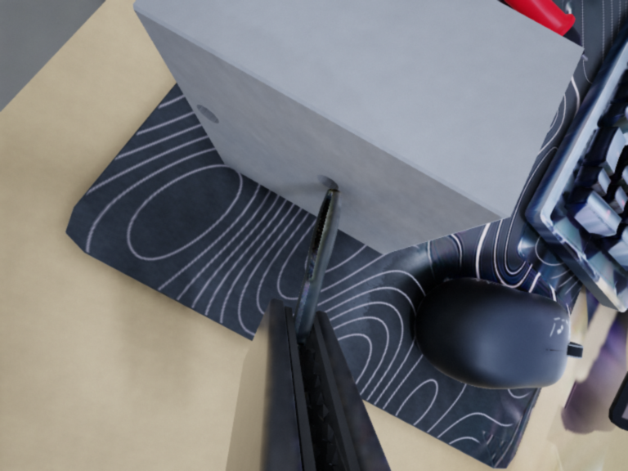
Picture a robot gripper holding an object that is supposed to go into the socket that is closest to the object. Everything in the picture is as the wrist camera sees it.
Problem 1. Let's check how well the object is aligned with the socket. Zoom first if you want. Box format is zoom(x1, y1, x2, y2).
zoom(230, 140, 390, 300)
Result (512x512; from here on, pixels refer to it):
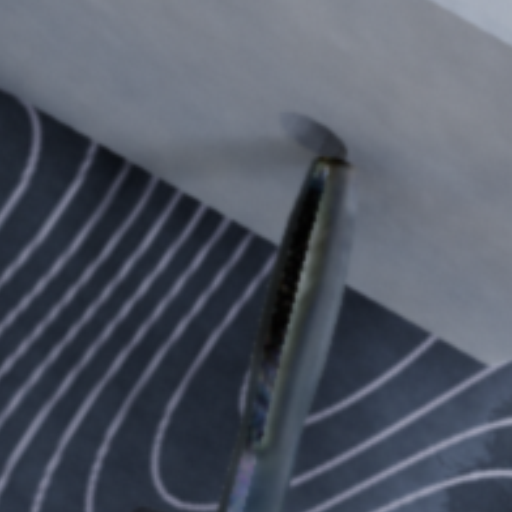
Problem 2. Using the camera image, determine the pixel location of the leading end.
(335, 167)
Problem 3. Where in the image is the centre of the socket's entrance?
(312, 135)
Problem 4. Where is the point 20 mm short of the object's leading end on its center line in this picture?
(284, 363)
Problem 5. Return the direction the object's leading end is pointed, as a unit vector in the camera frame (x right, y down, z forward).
[0.25, -0.94, 0.22]
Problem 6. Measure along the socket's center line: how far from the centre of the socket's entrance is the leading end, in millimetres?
2 mm
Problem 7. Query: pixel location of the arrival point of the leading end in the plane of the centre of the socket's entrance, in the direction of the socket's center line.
(345, 151)
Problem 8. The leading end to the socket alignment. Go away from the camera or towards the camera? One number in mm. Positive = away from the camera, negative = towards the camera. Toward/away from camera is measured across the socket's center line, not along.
1
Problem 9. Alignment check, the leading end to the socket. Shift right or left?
Left
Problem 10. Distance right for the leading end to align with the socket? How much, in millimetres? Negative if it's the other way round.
-4
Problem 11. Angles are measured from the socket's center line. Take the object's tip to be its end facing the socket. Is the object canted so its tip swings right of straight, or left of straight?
Left
